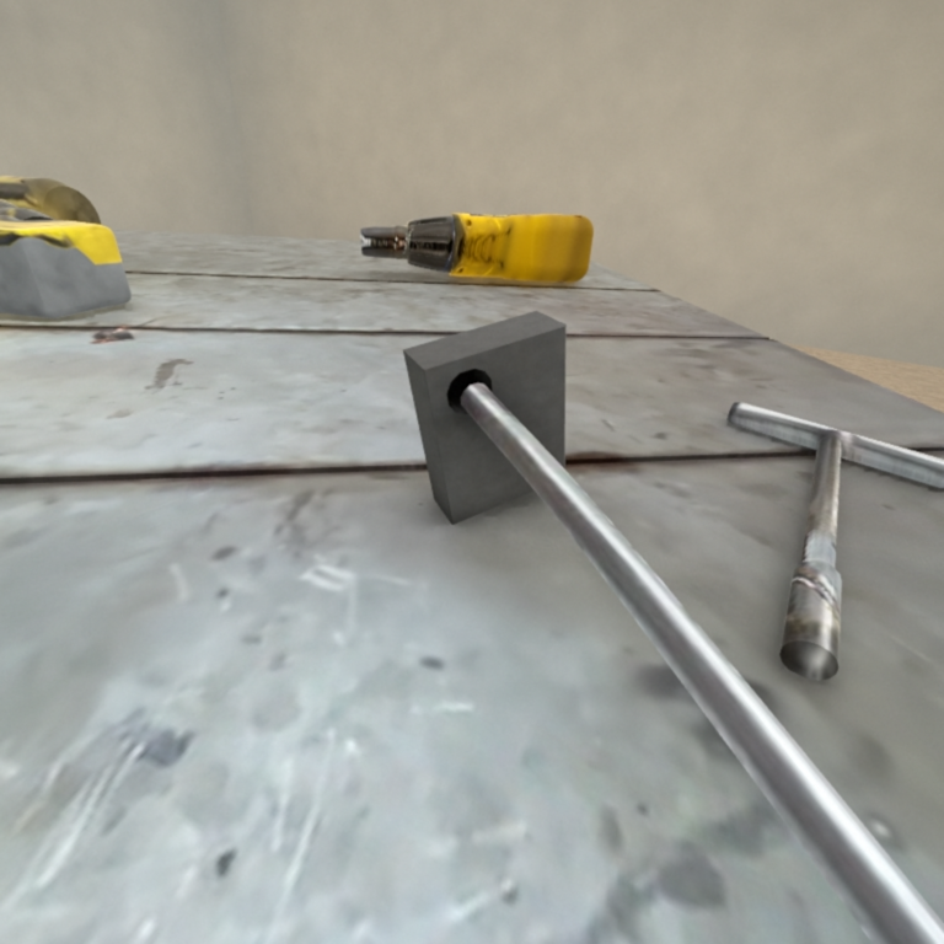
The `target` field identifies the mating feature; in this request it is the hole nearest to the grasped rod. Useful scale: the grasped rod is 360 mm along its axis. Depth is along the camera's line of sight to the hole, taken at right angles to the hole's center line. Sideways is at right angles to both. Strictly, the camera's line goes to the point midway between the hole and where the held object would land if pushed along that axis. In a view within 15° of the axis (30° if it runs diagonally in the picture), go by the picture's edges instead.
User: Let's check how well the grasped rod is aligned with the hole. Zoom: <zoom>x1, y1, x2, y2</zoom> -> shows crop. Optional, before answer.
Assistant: <zoom>410, 340, 540, 470</zoom>
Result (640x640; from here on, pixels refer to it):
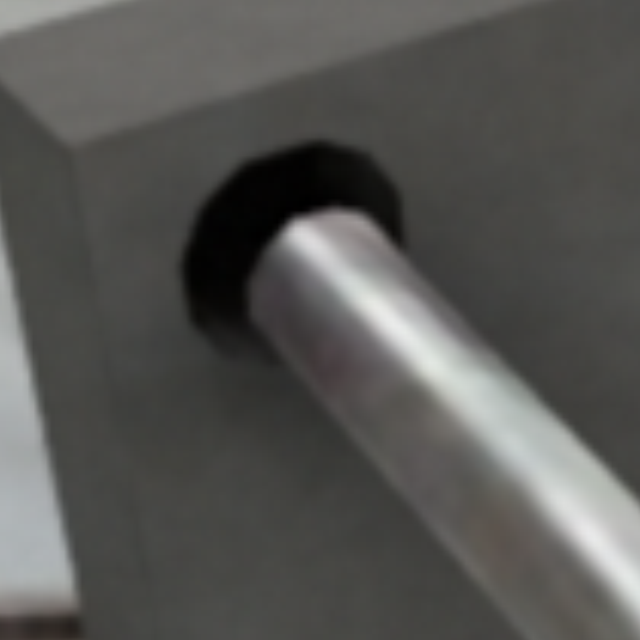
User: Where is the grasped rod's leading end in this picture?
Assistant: (315, 275)
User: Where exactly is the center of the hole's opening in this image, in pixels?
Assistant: (295, 255)
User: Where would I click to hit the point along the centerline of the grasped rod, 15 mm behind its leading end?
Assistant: (425, 420)
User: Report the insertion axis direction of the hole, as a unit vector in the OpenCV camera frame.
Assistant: [-0.44, -0.50, 0.74]
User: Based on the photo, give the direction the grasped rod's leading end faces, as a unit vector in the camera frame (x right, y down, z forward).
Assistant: [-0.42, -0.66, 0.63]
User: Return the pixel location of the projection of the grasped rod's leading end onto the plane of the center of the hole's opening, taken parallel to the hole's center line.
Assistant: (304, 265)
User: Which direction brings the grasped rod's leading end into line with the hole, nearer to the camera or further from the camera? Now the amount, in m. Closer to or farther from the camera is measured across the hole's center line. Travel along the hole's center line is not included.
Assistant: nearer, 0.001 m
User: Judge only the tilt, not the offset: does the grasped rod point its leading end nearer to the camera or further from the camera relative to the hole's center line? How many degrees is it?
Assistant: nearer, 7 deg
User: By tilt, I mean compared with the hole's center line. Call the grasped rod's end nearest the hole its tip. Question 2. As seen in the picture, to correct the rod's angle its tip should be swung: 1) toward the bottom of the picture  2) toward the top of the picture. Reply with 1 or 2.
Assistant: 1
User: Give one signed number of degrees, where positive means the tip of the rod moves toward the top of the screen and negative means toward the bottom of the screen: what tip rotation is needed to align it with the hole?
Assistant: -8
